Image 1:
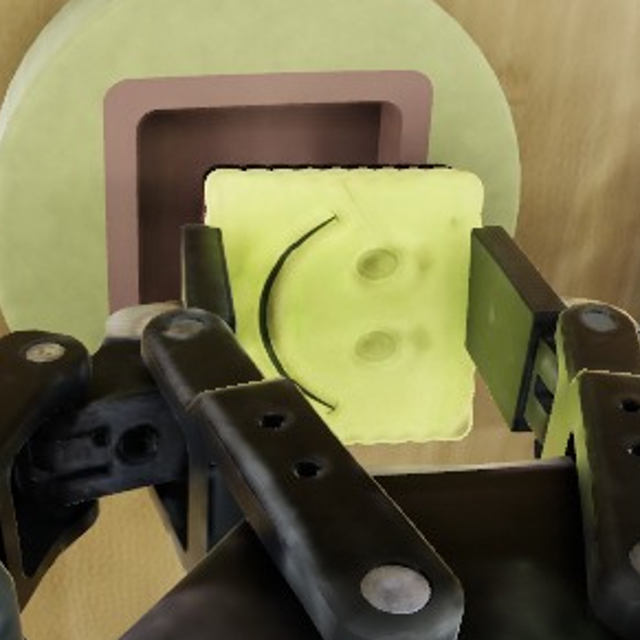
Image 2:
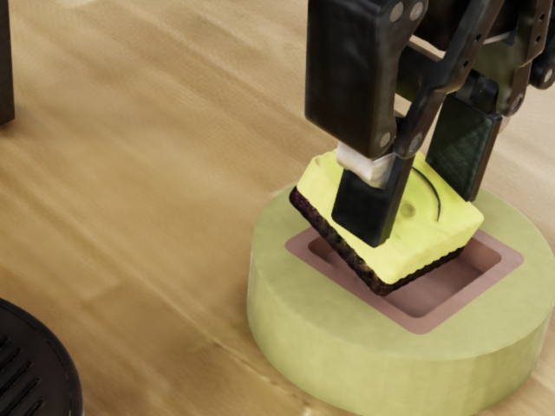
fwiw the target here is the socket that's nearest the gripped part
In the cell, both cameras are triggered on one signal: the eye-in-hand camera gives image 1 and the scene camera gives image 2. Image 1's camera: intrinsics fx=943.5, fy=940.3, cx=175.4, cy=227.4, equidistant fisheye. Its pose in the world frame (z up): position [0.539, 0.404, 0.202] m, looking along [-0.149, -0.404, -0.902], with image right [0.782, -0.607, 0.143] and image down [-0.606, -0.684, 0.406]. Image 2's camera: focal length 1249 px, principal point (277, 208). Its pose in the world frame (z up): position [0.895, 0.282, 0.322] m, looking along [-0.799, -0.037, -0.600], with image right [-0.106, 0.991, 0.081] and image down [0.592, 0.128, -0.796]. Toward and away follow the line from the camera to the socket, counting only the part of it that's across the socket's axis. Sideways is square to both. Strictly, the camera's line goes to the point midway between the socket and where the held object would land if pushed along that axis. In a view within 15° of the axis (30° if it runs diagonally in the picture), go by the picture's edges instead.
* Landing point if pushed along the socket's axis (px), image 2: (371, 251)
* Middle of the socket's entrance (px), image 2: (405, 251)
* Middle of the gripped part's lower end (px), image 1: (328, 292)
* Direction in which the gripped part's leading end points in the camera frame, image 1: [0.00, -0.12, 0.99]
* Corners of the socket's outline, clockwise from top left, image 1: (134, 110), (404, 100), (381, 335), (140, 356)
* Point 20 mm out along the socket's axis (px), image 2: (413, 209)
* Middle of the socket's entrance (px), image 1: (269, 232)
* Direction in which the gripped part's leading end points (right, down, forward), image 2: [-0.39, 0.66, 0.64]

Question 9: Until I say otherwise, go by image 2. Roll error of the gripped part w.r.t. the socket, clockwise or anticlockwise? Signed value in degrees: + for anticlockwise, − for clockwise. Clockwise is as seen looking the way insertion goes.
-1
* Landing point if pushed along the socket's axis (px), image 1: (312, 266)
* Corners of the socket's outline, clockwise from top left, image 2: (302, 246), (394, 190), (506, 257), (417, 321)

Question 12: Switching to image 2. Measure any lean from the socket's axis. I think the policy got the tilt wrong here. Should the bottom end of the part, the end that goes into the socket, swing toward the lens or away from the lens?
toward

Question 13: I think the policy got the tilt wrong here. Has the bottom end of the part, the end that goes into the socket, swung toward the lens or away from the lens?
away
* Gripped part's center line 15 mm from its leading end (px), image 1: (341, 307)
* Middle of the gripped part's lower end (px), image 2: (375, 226)

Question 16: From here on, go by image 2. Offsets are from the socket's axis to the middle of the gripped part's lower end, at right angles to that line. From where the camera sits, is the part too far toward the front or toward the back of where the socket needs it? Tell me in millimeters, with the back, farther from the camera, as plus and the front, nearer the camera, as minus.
-3.3 mm

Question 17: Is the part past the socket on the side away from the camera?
No

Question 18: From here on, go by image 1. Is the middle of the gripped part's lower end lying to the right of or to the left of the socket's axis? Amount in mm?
4.1 mm right

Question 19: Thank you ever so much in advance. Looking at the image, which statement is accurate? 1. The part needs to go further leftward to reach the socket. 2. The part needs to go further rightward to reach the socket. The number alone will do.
1
